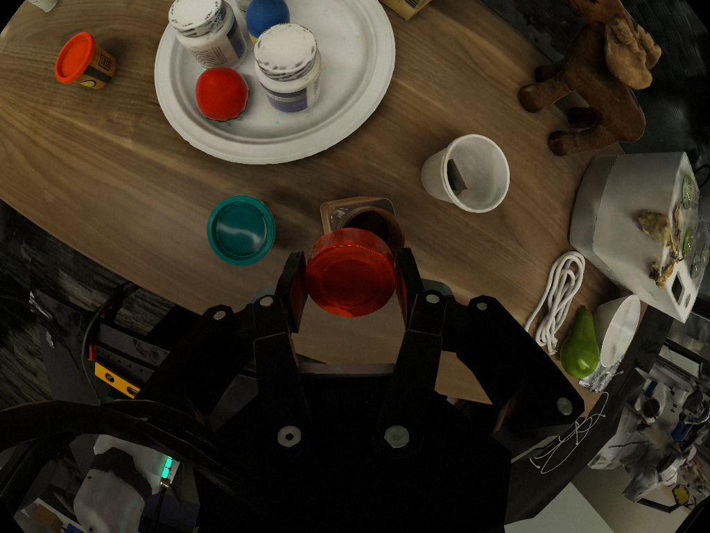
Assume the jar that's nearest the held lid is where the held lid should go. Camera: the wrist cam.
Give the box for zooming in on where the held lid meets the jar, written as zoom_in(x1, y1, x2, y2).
zoom_in(250, 170, 430, 350)
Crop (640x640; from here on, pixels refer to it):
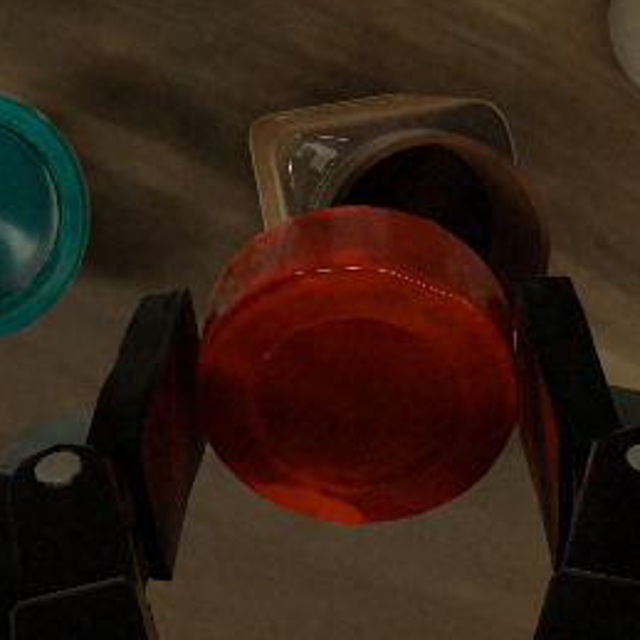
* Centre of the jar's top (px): [438, 251]
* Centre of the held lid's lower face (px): [358, 343]
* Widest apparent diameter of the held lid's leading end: 307 px
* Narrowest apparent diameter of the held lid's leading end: 257 px
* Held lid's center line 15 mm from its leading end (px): [356, 405]
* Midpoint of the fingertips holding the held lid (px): [358, 333]
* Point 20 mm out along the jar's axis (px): [472, 275]
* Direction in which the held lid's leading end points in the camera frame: [0.01, -0.54, 0.84]
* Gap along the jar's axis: 13 mm
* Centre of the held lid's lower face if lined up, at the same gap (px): [459, 266]
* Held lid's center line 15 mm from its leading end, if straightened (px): [376, 372]
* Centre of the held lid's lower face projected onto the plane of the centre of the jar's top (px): [345, 322]

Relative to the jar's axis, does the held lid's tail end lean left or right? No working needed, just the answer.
Left

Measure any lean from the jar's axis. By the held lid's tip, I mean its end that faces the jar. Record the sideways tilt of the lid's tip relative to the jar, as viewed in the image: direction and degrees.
Right, 10°

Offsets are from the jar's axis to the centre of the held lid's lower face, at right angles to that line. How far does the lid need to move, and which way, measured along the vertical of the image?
11 mm toward the top

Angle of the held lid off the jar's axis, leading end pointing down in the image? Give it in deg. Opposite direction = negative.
-18

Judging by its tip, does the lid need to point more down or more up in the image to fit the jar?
down

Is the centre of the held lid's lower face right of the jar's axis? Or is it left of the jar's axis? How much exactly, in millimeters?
Left, 15 mm

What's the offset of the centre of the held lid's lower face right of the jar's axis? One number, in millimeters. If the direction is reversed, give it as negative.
-15
